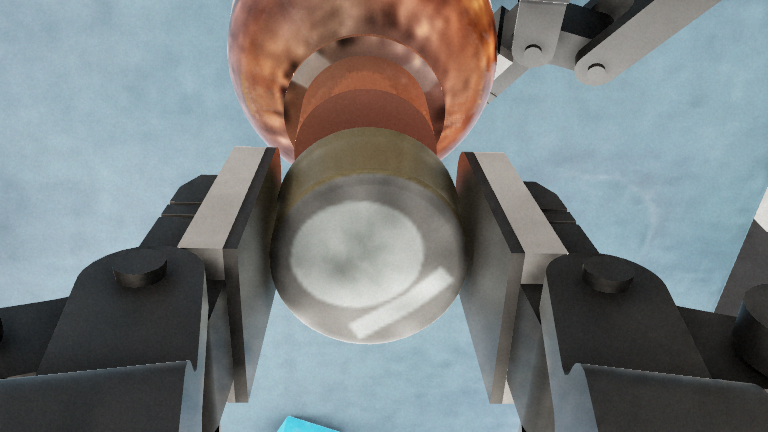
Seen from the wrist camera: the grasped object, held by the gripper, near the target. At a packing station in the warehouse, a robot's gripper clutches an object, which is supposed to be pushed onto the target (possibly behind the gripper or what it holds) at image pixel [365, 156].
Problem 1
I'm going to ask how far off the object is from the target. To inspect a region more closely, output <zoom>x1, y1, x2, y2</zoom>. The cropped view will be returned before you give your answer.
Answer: <zoom>180, 0, 550, 370</zoom>
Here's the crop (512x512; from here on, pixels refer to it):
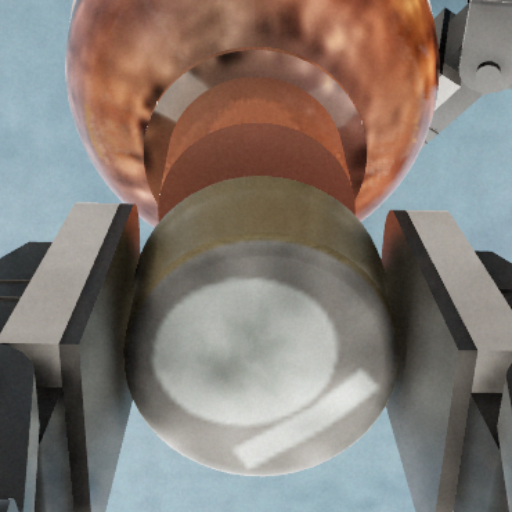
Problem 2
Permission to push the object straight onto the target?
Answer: Not yet. Tilt the object's back end 7° further from the camera, pivoting on its leading end. Move the object 6.7 mm nearer to the camera. Then guide it straight on.
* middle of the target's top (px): (257,216)
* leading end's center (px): (260,295)
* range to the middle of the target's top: 11.1 cm
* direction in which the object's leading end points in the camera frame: [-0.04, -0.43, 0.90]
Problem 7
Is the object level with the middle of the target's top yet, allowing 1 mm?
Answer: no
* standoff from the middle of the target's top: 8.2 mm
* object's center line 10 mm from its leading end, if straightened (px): (261,342)
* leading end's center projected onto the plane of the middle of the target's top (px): (258,261)
